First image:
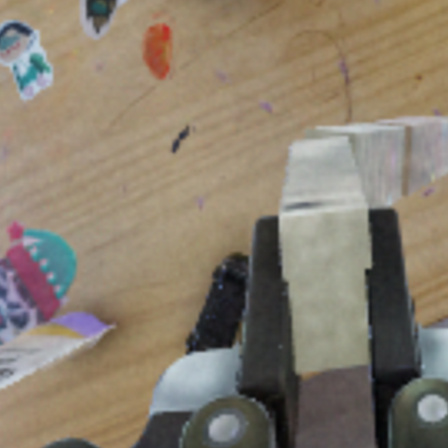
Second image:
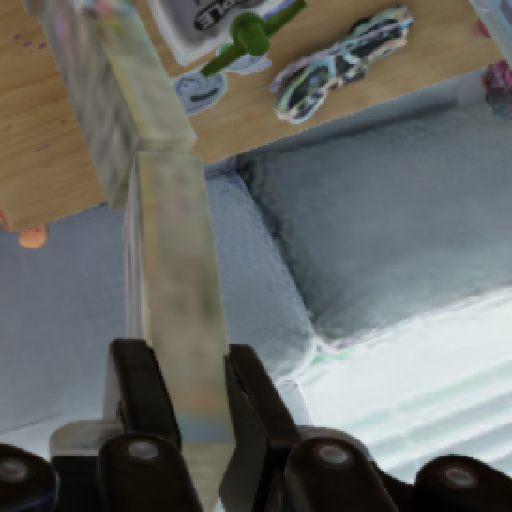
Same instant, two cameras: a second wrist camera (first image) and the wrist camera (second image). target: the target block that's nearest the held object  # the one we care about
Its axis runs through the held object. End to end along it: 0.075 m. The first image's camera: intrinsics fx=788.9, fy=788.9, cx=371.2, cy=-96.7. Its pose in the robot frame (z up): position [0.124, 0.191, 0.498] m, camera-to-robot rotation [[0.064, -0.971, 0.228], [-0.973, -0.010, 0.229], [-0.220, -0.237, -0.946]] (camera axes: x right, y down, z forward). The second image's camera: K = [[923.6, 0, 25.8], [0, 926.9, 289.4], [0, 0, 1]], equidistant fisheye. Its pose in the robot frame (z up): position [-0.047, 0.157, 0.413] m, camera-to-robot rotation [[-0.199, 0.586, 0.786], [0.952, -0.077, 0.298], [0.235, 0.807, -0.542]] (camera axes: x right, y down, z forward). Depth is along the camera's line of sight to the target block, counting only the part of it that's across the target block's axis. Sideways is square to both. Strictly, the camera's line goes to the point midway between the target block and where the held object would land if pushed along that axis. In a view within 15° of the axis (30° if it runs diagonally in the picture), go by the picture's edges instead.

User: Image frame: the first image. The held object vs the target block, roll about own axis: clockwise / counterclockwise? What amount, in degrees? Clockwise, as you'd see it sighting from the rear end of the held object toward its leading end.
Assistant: 8 degrees counterclockwise
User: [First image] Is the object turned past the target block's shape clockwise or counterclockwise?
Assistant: counterclockwise
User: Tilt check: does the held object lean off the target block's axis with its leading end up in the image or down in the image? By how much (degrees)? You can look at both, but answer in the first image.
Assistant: 12 degrees up
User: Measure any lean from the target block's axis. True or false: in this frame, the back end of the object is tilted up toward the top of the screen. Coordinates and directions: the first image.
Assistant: False
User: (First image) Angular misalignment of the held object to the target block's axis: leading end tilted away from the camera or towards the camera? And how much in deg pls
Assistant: 14 degrees away
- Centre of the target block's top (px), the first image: (326, 178)
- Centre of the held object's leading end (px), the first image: (323, 187)
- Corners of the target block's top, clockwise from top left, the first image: (303, 127), (357, 132), (350, 230), (295, 224)
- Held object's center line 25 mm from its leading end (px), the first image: (325, 213)
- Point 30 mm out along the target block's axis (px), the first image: (291, 190)
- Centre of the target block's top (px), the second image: (153, 175)
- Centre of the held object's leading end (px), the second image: (160, 194)
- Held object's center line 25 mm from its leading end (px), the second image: (167, 273)
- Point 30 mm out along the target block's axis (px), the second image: (196, 278)
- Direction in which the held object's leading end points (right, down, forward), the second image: [0.04, -0.73, 0.69]
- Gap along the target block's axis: 7.3 mm
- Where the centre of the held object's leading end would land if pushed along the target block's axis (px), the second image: (150, 171)
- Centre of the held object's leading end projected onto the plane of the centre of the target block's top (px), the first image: (330, 185)
